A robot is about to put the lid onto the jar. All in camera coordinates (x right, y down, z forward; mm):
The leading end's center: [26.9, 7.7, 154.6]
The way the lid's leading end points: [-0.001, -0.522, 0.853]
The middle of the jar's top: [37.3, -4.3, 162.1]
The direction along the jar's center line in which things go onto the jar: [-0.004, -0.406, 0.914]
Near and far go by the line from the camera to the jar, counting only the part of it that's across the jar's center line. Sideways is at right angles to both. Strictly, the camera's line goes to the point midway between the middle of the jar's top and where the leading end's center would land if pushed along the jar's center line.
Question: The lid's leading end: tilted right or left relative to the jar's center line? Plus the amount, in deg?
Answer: 3.5° right
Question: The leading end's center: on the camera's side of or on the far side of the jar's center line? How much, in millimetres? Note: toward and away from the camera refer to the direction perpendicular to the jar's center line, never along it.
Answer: 2 mm to the far side
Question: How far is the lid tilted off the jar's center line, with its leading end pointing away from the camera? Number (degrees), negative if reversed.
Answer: -6.6
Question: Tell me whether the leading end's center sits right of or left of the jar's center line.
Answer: Left
